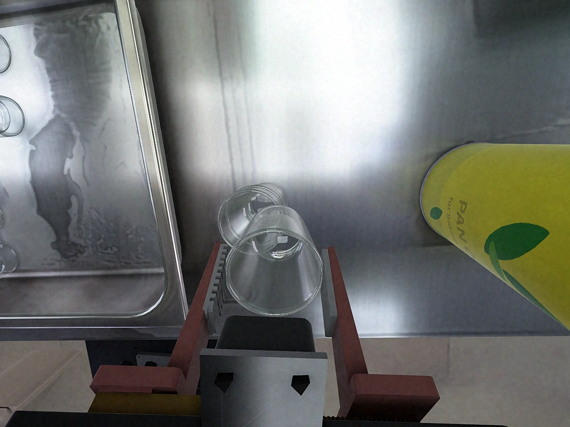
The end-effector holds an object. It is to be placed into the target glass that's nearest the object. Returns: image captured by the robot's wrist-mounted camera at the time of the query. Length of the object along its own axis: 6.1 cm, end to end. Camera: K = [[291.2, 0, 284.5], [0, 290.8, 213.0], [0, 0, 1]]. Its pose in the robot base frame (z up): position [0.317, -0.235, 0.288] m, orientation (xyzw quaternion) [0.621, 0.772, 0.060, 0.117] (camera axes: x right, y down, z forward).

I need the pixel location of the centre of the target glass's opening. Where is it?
(250, 223)
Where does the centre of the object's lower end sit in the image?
(277, 230)
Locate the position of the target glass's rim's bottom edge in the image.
(251, 253)
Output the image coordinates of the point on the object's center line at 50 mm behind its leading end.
(274, 266)
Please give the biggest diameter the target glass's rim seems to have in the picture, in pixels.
63 px
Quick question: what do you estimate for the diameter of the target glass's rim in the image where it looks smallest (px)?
59 px
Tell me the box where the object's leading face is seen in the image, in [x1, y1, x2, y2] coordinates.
[249, 204, 305, 255]
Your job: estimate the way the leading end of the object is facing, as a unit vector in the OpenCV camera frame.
[0.01, -0.34, 0.94]
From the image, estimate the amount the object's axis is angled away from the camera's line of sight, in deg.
23°
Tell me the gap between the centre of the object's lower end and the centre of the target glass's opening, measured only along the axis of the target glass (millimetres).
11.2 mm
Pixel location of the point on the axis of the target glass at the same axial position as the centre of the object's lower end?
(247, 227)
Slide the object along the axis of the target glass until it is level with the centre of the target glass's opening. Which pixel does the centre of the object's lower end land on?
(279, 226)
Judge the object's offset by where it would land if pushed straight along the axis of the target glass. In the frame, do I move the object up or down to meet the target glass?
up
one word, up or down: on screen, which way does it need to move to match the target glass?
up
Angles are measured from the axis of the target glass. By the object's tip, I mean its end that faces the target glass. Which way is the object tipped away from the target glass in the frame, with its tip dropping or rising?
rising
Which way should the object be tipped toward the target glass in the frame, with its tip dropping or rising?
dropping
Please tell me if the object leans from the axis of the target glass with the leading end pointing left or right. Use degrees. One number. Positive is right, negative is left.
-6
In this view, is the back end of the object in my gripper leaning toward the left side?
No
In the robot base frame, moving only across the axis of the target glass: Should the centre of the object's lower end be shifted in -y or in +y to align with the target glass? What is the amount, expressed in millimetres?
-y, 21.9 mm
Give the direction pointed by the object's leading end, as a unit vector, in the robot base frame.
[-0.08, -0.11, -0.99]
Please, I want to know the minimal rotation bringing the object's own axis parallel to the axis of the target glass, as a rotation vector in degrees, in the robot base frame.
[7, -5, 0]
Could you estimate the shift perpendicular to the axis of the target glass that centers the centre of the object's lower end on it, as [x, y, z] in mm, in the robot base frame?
[2.8, -21.9, 0.0]
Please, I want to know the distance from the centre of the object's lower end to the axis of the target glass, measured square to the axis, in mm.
22.1 mm
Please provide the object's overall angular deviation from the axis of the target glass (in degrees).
8°
